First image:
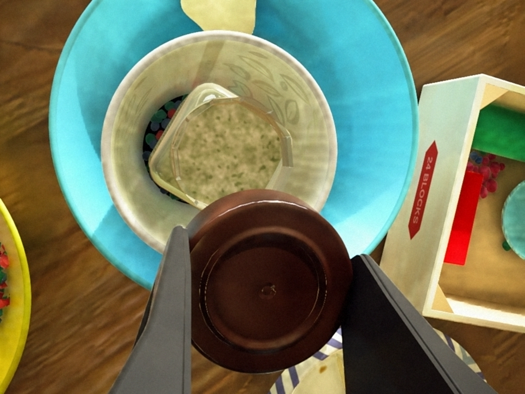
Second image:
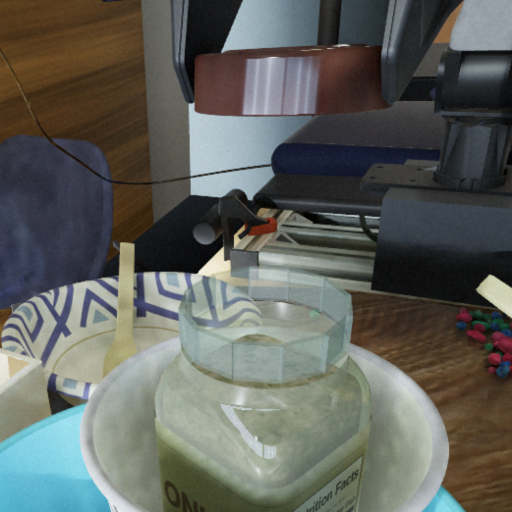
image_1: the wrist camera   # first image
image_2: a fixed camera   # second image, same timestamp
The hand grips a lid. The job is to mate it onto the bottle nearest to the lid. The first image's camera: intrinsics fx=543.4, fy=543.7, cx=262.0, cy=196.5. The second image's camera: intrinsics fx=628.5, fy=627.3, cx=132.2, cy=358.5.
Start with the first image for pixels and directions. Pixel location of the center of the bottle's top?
(234, 158)
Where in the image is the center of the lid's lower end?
(256, 273)
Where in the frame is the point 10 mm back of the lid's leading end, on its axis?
(264, 288)
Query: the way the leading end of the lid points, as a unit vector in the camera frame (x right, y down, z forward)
[-0.21, -0.23, 0.95]
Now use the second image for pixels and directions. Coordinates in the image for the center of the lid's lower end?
(290, 107)
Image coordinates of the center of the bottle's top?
(264, 301)
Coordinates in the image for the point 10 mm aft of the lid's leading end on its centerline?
(293, 60)
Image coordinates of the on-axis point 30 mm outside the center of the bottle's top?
(268, 169)
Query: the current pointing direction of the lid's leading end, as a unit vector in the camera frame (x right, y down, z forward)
[0.04, 0.90, 0.43]
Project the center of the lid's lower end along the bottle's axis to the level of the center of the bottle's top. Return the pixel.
(283, 251)
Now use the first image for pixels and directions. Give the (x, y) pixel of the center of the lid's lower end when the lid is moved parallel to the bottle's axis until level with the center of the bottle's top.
(234, 247)
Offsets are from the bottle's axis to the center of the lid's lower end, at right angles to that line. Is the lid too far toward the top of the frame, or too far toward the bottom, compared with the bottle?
Too far toward the bottom
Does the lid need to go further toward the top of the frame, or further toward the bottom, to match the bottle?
Further toward the top
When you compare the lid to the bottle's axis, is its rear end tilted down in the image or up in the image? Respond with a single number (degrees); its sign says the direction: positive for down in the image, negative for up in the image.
7.5
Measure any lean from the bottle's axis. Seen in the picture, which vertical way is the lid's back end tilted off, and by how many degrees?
Down, 7.5°
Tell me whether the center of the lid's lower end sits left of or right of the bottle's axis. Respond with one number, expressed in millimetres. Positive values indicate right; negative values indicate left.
-0.2
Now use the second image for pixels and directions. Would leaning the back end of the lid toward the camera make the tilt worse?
No
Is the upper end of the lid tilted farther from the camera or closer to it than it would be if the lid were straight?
farther
